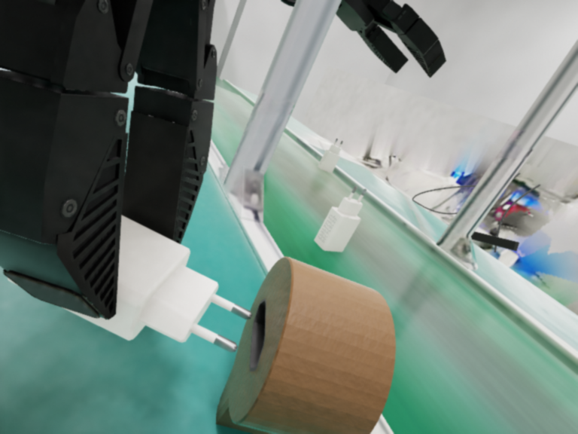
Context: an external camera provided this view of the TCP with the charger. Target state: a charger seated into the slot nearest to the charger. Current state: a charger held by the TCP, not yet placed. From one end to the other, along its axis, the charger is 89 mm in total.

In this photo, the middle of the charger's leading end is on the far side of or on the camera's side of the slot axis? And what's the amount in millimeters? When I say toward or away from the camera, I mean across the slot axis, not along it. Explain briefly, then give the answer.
Leading end at (244, 332), slot at (258, 331)
Gap along the axis ≈ 4.9 mm
Pushed straight in, it lands at (255, 335)
Its miss has a component of 1.4 px away from the camera
Scale that way ≈ 0.55 px/mm
Offset = 1.4 / 0.55 = 2.5 mm
Final answer: far side, 2.5 mm

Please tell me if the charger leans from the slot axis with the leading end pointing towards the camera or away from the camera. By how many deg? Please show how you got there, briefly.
If it were straight, the charger would be seen about 79° from end-on
It's seen about 88° from end-on
Its back end leans 88 - 79 = 9° away from the camera, so its leading end points towards the camera
Final answer: towards, 9°

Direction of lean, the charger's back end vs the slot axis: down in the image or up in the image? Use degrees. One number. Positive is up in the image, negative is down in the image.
8

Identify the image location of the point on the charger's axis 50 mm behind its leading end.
(135, 278)

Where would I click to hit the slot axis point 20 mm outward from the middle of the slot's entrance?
(211, 316)

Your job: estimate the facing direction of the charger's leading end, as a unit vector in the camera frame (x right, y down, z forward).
[0.90, 0.44, 0.00]

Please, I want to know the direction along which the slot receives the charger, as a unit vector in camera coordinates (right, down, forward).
[0.91, 0.37, 0.20]

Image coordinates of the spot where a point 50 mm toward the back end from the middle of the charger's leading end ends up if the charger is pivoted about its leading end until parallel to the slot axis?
(121, 292)
